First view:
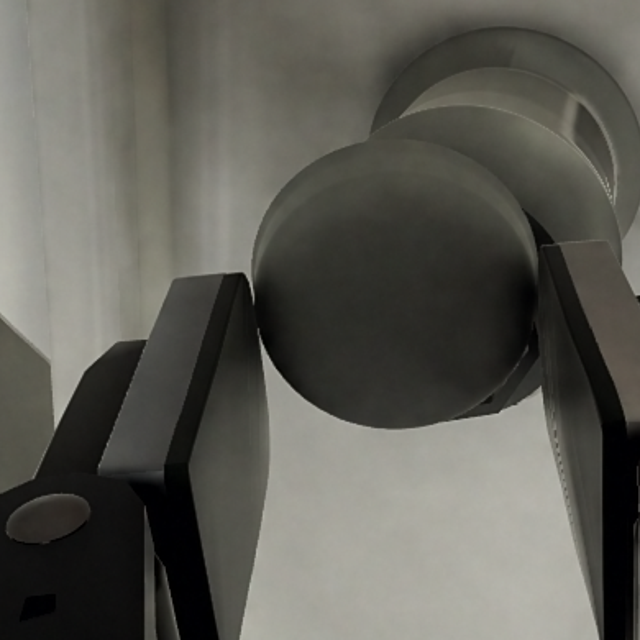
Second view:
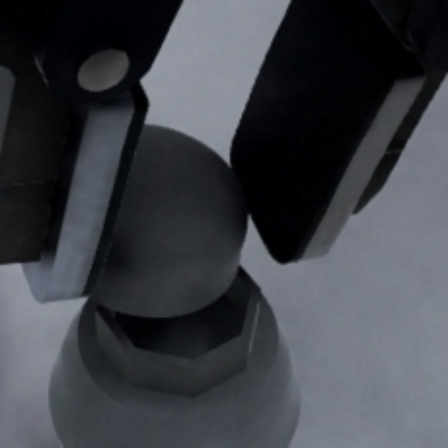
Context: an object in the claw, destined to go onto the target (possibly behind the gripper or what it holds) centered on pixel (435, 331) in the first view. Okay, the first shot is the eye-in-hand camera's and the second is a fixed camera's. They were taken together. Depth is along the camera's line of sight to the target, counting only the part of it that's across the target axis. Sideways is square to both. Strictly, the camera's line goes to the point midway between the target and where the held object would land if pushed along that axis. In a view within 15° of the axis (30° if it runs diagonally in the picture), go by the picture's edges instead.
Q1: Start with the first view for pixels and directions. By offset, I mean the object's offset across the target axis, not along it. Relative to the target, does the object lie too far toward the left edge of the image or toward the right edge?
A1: It lies too far toward the left edge.
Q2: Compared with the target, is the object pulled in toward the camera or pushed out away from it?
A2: Pulled in
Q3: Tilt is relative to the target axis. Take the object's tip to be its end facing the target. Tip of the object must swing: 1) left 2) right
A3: 2
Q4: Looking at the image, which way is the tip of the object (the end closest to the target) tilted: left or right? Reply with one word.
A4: left
